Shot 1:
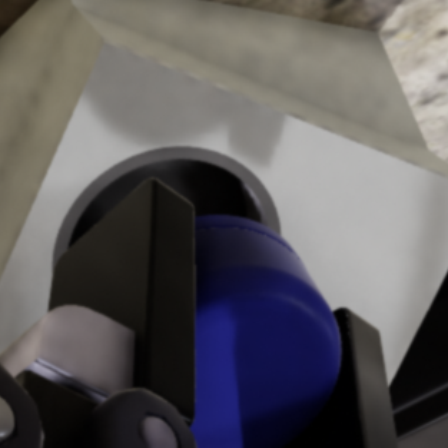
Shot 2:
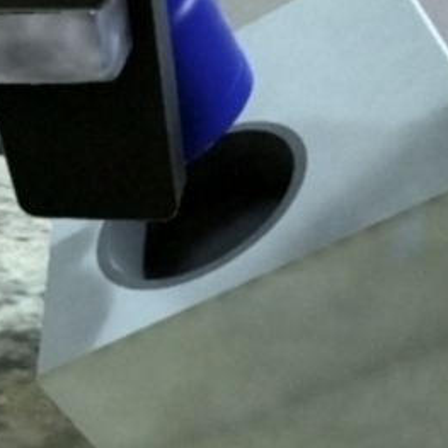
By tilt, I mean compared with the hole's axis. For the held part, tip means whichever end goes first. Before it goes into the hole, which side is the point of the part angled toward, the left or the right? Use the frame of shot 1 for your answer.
It's angled toward the right.

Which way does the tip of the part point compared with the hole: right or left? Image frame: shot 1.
Right

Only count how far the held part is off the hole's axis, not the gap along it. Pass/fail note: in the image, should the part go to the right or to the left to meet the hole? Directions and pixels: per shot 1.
To the left

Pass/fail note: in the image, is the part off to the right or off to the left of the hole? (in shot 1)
Off to the right

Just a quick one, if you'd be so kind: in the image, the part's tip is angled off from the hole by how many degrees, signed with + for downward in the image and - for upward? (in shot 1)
-3°

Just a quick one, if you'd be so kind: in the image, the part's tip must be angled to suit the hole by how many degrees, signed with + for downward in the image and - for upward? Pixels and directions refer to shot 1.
+3°

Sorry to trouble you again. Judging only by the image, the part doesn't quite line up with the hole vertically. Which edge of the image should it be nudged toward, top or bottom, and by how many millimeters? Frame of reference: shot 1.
Top, 1.9 mm

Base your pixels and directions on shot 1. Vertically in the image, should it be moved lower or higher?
Higher

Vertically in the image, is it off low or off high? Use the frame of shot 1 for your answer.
Low
